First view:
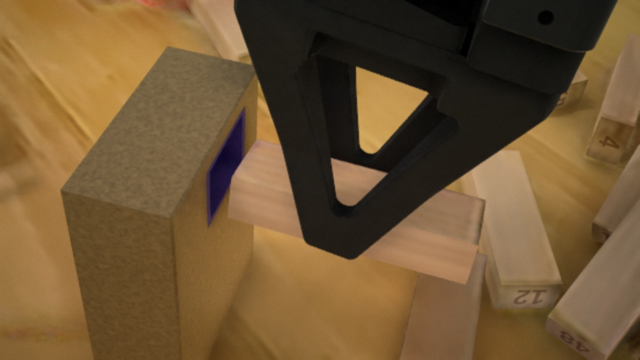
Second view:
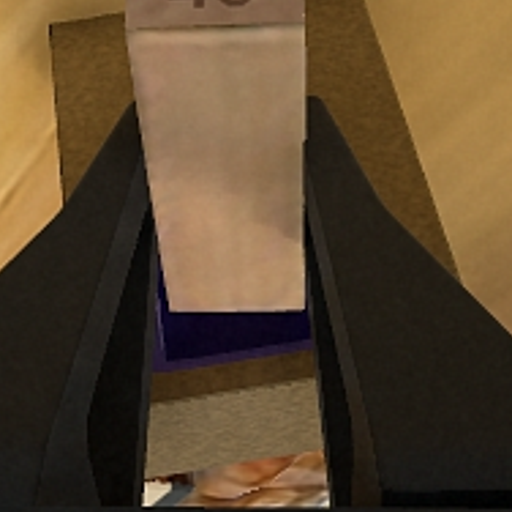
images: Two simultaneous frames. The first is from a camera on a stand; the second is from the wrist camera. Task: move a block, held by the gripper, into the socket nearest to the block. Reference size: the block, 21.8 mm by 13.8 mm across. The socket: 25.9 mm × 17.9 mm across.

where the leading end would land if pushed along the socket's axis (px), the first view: [225, 172]
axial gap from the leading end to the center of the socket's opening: 4.7 mm
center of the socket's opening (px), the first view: [226, 166]

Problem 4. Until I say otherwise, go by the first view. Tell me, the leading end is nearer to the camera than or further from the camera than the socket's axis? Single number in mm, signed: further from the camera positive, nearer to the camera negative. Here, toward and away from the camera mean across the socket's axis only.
0.7

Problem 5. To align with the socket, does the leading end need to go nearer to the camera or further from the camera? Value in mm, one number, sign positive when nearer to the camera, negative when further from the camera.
0.7
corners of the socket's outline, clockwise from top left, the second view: [150, 264], [300, 239], [324, 337], [163, 363]
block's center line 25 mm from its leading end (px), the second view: [229, 183]

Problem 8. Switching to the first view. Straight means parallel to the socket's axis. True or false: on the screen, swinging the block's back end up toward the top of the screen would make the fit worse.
False

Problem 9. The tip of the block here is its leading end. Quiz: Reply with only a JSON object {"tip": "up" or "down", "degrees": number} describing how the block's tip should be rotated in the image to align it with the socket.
{"tip": "down", "degrees": 2}
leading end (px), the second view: [236, 274]
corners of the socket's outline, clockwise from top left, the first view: [242, 113], [241, 160], [210, 220], [209, 172]
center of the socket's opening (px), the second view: [234, 299]
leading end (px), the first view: [241, 176]
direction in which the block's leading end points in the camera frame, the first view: [-0.96, -0.26, 0.13]
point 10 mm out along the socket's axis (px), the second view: [231, 268]
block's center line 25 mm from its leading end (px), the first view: [328, 200]

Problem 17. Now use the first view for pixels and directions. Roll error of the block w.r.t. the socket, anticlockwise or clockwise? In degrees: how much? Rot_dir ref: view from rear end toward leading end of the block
9° clockwise
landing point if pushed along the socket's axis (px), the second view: [237, 288]

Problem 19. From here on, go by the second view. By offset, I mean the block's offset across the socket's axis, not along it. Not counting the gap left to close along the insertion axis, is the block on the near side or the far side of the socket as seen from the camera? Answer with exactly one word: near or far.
far

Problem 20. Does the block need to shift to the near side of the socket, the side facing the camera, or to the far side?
near
